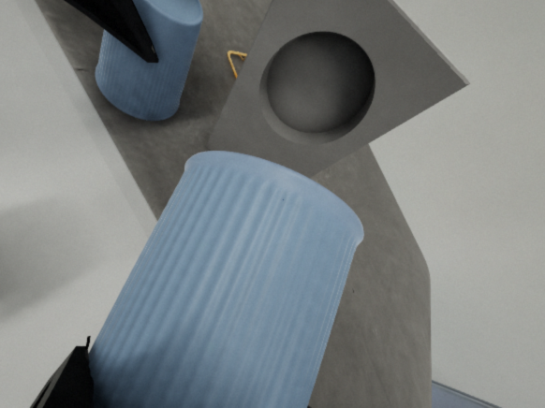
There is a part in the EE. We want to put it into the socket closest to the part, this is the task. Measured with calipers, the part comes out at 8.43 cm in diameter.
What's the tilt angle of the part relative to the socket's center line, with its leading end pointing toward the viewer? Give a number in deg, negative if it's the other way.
11

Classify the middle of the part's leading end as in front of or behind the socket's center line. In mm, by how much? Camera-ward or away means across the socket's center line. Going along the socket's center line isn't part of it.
6.3 mm behind

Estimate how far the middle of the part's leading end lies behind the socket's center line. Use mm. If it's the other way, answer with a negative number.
6.3
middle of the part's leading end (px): (263, 208)
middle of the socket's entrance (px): (309, 100)
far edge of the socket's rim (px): (291, 141)
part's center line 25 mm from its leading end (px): (242, 258)
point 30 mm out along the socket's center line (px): (301, 119)
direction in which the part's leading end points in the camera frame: [0.41, -0.81, 0.41]
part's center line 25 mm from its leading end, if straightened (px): (242, 257)
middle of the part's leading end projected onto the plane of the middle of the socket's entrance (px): (306, 107)
